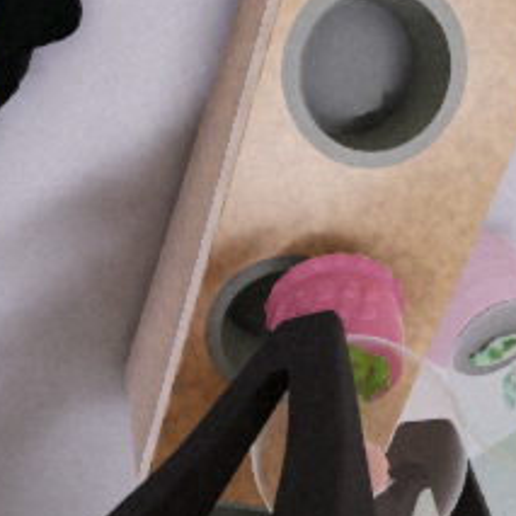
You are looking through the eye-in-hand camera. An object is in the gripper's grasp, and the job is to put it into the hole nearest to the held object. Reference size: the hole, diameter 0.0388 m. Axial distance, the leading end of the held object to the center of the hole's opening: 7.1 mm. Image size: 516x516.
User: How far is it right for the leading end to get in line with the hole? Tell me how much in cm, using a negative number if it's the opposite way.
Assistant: -1.46
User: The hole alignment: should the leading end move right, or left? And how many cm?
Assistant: 1.46 cm left
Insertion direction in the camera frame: [-0.15, -0.35, 0.92]
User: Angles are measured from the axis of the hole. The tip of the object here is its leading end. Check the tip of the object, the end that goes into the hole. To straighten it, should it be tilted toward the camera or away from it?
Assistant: Away from it
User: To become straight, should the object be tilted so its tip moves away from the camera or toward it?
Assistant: It should be tilted so its tip moves away from the camera.
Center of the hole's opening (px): (288, 332)
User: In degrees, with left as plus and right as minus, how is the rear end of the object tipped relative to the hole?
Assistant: +8°
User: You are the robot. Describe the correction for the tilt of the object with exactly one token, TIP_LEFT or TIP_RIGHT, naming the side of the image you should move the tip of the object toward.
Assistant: TIP_LEFT
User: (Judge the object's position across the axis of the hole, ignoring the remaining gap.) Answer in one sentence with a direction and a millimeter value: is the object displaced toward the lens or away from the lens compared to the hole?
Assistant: It is displaced 7.5 mm toward the lens.
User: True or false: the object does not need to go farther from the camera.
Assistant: False
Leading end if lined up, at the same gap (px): (291, 344)
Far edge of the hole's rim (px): (307, 386)
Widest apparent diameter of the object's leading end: 138 px
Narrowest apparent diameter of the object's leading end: 100 px
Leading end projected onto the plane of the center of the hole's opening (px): (329, 294)
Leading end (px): (334, 304)
